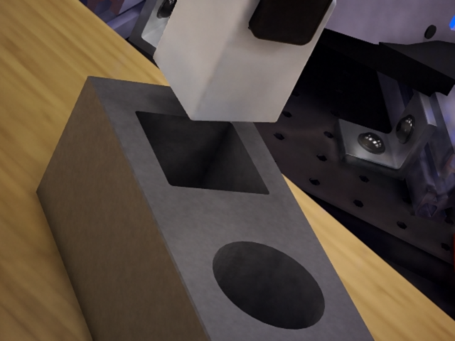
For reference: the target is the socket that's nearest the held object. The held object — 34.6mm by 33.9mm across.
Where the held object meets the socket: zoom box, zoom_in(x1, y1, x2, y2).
zoom_in(80, 0, 360, 280)
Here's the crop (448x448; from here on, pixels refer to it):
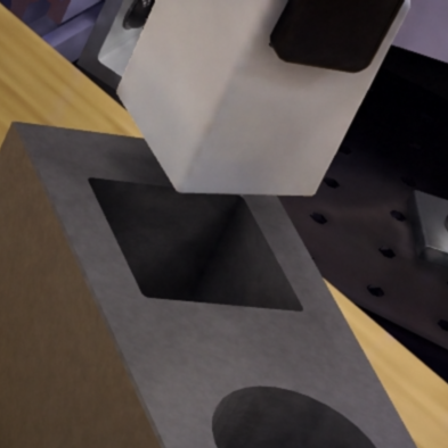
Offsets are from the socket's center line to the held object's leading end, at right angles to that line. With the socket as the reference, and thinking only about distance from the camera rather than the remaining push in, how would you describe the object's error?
Further from the camera than the target
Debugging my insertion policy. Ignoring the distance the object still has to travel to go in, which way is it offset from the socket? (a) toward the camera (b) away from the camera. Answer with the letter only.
b
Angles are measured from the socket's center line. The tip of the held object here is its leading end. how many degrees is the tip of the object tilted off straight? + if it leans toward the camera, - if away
-2°
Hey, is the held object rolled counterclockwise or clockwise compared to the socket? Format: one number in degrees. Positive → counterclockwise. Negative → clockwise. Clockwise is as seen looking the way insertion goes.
5
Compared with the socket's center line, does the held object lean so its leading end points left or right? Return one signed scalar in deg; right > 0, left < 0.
2
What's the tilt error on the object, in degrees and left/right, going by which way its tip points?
2° right
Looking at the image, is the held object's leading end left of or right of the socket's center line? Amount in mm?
6.0 mm left
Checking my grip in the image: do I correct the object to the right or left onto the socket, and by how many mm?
Right, 6.0 mm
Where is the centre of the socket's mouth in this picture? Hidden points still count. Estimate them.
[195, 244]
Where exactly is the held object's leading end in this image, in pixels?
[214, 144]
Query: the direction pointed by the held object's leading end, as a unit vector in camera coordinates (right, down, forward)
[-0.37, 0.75, 0.56]
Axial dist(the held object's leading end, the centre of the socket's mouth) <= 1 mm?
no
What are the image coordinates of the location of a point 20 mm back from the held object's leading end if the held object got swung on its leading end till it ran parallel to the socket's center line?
[252, 69]
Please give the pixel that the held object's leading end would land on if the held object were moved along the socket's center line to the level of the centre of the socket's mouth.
[192, 186]
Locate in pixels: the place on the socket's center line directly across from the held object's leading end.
[217, 200]
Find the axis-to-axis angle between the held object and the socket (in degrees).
2
